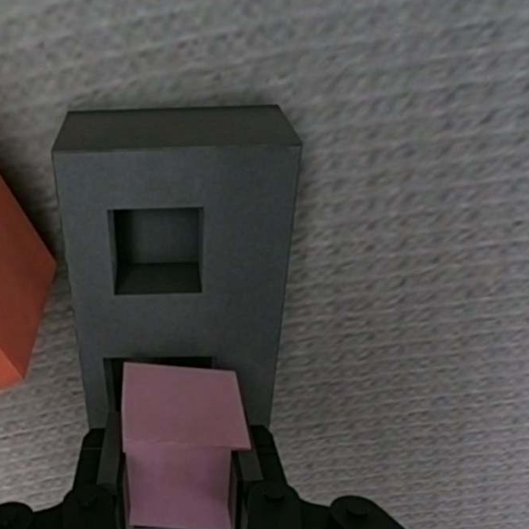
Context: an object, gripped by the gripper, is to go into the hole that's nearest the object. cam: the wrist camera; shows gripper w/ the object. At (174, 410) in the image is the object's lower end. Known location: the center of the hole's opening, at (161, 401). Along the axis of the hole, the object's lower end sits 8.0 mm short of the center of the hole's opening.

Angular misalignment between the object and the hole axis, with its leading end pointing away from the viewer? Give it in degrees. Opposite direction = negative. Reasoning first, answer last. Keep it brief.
Leading end at (174, 410)
30 mm back along its center line: (177, 476)
If it were straight, that would be at (177, 477)
The difference has a component of 1.1 px toward the viewer
At about 2.39 px/mm, that's 1.1 / 2.39 = 0.5 mm
Its back end leans asin(0.5 / 30) = 1° that way, so its leading end points away from the viewer
Final answer: 1
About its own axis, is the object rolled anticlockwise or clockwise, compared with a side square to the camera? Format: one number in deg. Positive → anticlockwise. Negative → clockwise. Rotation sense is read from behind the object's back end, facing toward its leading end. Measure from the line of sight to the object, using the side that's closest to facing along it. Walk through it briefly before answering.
Across its leading end, its midline runs from (121, 406) to (227, 413)
Square to the camera, that would run from (121, 412) to (228, 408)
So it's rolled about 7° clockwise
Final answer: -7
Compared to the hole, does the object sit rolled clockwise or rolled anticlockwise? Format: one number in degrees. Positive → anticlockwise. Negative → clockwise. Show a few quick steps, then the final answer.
Across its leading end, its midline runs from (121, 406) to (227, 413)
Matched to the hole, that would run from (121, 411) to (228, 408)
So it's rolled about 7° clockwise
Final answer: -7
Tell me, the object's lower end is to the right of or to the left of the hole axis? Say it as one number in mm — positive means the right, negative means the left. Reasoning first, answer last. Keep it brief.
Leading end at (174, 410), hole at (161, 401)
Gap along the axis ≈ 8.0 mm
Pushed straight in, it lands at (174, 394)
Its miss has a component of 12.7 px to the right
Scale that way ≈ 2.94 px/mm
Offset = 12.7 / 2.94 = 4.3 mm
Final answer: 4.3
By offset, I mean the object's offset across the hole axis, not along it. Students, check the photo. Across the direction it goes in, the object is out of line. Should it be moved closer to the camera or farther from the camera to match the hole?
Farther
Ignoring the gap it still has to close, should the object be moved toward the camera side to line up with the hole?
No
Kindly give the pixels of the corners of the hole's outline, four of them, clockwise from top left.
(102, 357), (218, 354), (214, 440), (111, 442)
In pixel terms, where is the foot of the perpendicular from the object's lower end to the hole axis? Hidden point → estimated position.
(162, 416)
